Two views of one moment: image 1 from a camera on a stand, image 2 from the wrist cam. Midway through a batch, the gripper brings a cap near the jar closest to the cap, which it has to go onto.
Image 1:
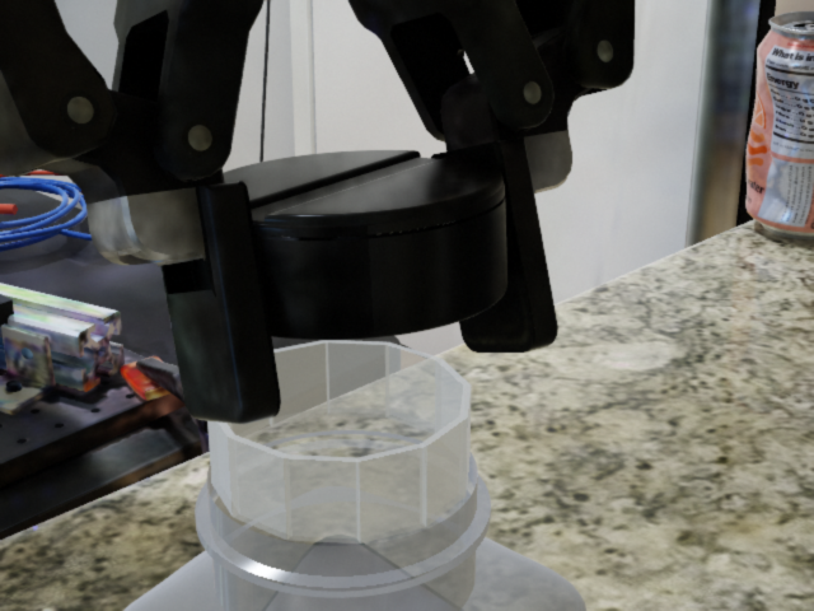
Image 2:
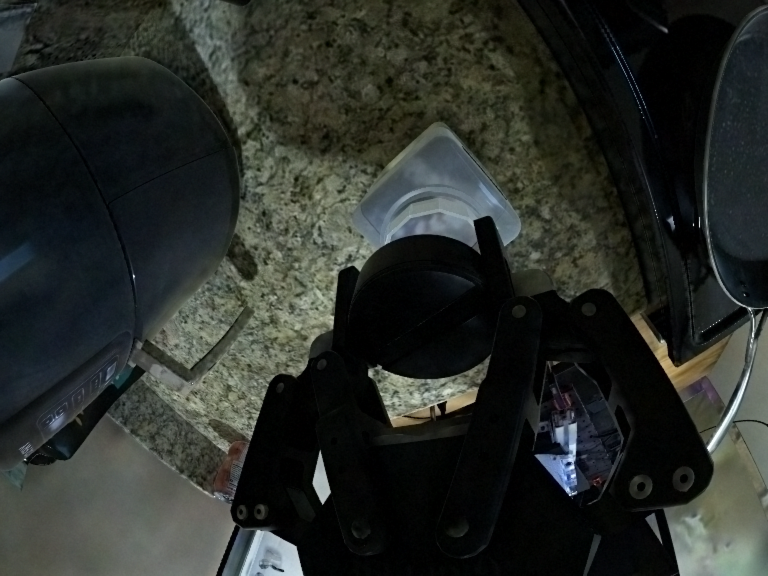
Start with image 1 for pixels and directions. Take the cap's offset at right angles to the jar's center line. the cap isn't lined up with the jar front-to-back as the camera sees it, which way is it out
back, away from the camera
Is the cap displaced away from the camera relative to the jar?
Yes
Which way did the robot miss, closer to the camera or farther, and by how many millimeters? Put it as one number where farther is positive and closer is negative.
+5.2 mm
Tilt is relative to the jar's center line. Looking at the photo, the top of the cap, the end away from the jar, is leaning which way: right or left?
left
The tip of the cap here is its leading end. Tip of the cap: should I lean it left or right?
Left.
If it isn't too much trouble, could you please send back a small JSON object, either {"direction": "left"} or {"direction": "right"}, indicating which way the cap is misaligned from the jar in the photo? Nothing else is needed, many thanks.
{"direction": "right"}
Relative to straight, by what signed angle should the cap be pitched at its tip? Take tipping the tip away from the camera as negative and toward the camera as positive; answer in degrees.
-7°
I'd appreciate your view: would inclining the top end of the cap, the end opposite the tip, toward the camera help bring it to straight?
Yes
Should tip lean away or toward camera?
away
